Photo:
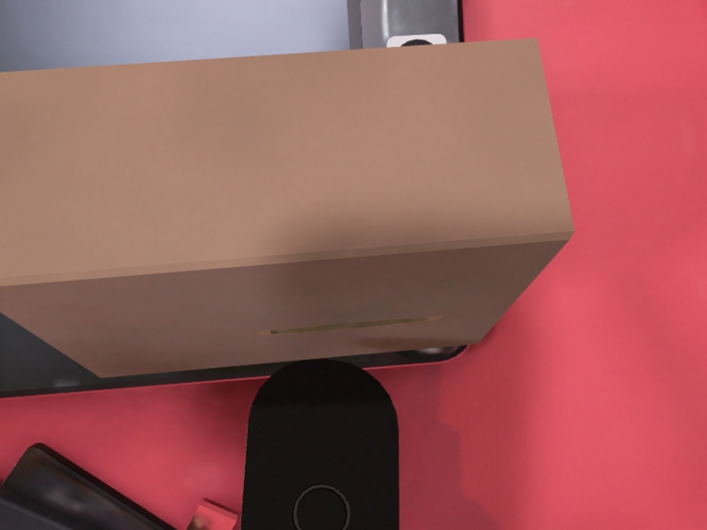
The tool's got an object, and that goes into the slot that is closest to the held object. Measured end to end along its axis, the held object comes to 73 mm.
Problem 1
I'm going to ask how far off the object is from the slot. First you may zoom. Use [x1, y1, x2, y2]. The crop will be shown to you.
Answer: [110, 210, 430, 530]
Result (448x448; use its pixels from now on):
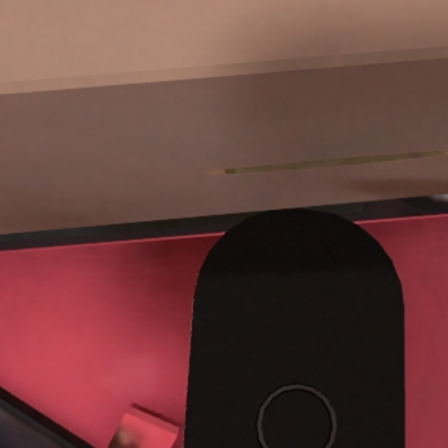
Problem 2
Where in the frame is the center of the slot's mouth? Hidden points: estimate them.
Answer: [336, 162]
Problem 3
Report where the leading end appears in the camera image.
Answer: [302, 210]
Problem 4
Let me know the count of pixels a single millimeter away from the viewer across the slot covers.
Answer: 2.7
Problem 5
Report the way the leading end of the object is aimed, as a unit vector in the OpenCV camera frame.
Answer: [0.02, -0.92, 0.40]
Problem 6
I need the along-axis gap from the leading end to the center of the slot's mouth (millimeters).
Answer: 3.5
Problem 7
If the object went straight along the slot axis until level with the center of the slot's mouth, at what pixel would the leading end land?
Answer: [299, 170]
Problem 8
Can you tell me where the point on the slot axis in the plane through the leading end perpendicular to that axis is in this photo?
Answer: [340, 202]
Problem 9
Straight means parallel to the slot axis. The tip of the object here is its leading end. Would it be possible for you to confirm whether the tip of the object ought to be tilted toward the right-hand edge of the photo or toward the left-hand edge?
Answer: It ought to be tilted toward the left-hand edge.
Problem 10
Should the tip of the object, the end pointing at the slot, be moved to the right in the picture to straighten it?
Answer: No
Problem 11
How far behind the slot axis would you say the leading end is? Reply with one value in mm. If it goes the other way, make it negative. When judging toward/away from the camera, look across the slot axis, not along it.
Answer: +1.9
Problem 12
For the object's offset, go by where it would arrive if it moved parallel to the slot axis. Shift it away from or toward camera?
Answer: Toward
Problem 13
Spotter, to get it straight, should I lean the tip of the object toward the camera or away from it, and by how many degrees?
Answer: Toward the camera, 6.1°
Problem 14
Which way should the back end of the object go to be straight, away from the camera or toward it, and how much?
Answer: Away from the camera, 6.1 degrees.
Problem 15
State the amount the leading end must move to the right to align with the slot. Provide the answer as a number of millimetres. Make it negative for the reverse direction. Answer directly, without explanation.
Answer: +3.3
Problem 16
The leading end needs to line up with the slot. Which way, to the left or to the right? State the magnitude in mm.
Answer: 3.3 mm right
